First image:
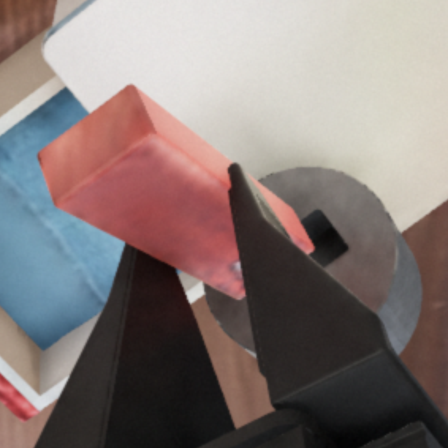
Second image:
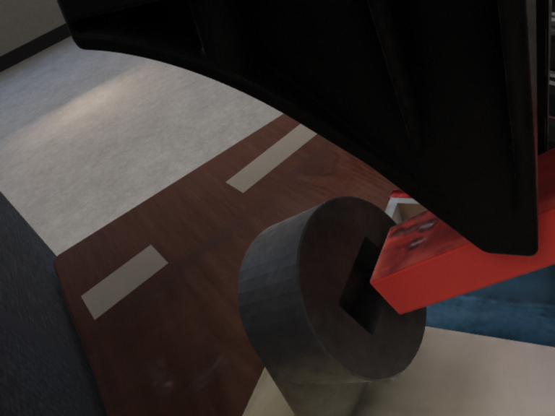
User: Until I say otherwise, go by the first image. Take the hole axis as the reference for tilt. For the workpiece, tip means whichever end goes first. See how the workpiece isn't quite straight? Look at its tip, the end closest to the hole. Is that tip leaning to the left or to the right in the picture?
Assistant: Right
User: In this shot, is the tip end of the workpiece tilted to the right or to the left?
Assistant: It's tilted to the right.
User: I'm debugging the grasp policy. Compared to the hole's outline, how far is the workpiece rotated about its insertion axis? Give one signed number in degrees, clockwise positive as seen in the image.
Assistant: 6°
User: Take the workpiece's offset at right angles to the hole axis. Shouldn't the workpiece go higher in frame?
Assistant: Yes
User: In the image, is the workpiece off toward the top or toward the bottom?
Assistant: Bottom
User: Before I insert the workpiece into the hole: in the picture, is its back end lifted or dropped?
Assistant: Dropped
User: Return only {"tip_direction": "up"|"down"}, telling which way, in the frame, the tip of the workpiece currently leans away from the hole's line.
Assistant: {"tip_direction": "up"}
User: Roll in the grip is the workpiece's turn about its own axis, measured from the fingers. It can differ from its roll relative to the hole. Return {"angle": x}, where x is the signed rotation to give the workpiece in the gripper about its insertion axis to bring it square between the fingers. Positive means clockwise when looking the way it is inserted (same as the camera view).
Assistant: {"angle": 6}
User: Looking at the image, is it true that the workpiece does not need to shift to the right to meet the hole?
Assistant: No
